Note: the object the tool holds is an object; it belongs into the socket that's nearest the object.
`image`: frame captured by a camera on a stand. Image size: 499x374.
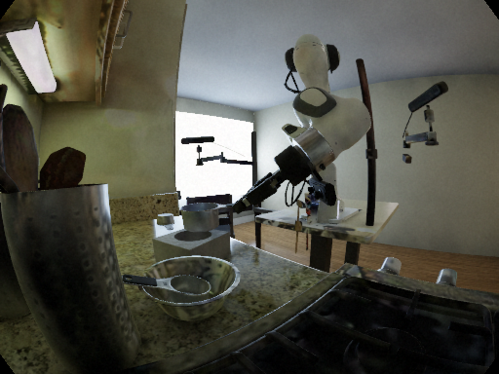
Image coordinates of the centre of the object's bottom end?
[201, 226]

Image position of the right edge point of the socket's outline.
[211, 233]

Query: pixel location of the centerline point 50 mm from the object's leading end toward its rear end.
[199, 205]

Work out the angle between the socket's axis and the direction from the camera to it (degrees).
73 degrees

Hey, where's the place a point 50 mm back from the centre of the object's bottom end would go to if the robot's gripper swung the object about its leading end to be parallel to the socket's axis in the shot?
[200, 204]

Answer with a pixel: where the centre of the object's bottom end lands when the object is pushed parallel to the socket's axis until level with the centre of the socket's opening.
[201, 232]

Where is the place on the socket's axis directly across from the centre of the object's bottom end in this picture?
[192, 229]

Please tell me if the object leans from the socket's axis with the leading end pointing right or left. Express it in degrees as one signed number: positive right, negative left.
2

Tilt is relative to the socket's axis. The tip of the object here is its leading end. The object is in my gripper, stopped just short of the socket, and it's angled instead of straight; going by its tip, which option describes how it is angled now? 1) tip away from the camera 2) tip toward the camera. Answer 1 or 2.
1

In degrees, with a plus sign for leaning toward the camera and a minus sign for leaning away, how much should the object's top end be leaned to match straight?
-3°
